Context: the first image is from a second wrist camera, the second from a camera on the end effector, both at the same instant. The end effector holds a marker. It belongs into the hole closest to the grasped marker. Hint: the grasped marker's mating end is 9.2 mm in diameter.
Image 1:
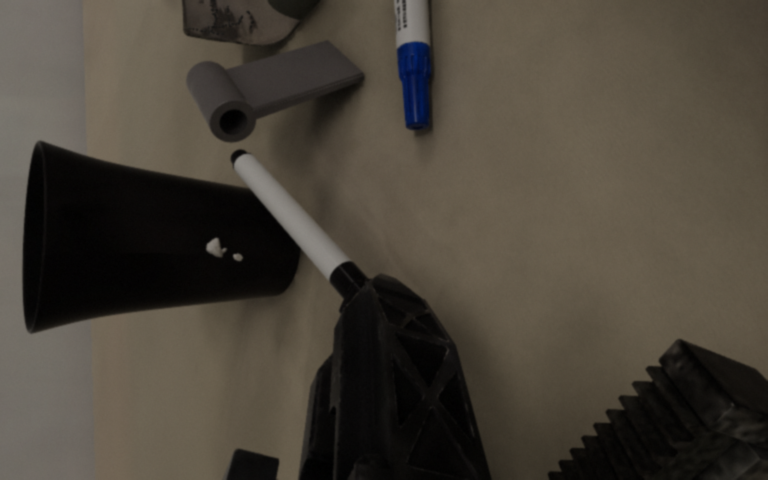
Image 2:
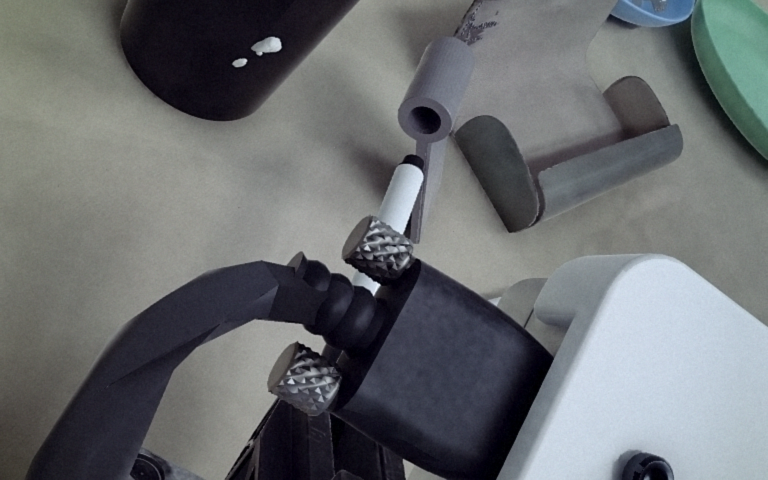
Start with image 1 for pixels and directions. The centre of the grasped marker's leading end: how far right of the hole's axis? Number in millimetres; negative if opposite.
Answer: -5.5

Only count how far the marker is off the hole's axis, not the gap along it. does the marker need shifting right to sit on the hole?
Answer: yes

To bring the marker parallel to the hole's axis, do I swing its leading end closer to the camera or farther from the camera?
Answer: Farther

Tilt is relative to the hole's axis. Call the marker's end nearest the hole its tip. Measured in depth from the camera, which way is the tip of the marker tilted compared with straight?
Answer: Toward the camera

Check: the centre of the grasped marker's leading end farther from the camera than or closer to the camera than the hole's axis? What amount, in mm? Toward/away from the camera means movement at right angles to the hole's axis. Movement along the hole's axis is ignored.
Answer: Closer, 4.6 mm

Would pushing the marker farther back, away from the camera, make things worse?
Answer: No

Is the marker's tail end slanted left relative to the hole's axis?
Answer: No
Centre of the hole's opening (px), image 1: [233, 122]
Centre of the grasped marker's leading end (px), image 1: [238, 157]
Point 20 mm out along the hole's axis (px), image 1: [248, 146]
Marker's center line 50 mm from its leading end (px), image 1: [306, 232]
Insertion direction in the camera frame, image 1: [-0.49, -0.63, 0.60]
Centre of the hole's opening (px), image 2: [424, 120]
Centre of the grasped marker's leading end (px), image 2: [414, 161]
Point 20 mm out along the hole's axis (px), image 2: [410, 155]
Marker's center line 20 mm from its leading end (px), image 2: [396, 208]
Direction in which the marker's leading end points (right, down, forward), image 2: [0.30, -0.77, 0.56]
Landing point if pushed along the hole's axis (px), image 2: [435, 108]
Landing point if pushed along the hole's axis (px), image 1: [217, 120]
